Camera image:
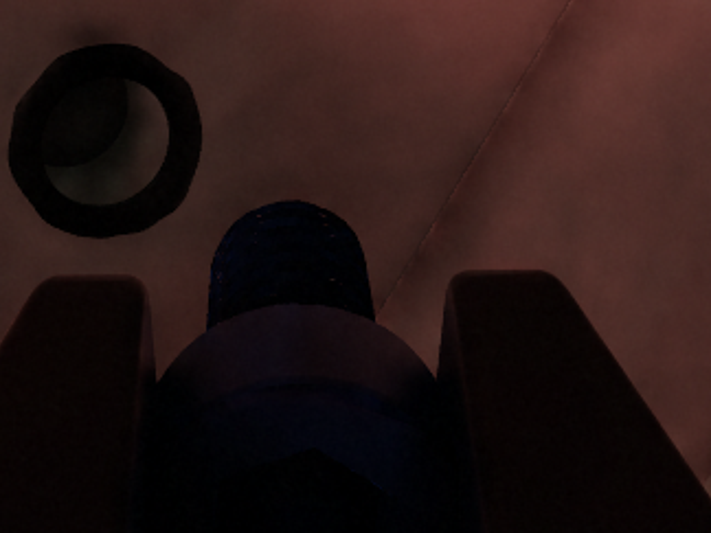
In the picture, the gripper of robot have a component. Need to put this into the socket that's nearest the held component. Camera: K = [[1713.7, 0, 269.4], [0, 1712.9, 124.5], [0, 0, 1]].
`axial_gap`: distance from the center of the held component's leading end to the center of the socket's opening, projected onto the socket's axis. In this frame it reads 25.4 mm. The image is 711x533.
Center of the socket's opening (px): (107, 143)
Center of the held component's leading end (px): (288, 270)
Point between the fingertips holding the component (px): (268, 351)
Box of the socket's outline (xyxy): [42, 77, 171, 208]
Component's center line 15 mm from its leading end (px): (294, 391)
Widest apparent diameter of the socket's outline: 137 px
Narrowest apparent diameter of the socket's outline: 124 px
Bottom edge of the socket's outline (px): (109, 208)
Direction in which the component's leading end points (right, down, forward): [-0.01, -0.27, 0.96]
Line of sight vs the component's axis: 21 degrees
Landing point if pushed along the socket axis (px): (144, 145)
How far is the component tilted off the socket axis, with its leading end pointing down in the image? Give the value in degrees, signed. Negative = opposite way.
0
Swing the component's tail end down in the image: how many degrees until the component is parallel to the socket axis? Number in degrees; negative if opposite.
0
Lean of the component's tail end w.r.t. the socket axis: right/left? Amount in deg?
21 degrees left
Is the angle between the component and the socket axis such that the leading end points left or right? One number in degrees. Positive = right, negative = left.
21
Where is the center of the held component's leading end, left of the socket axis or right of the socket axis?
Right
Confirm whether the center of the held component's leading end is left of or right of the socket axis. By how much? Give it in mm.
2 mm right
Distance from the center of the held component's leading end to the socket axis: 2 mm
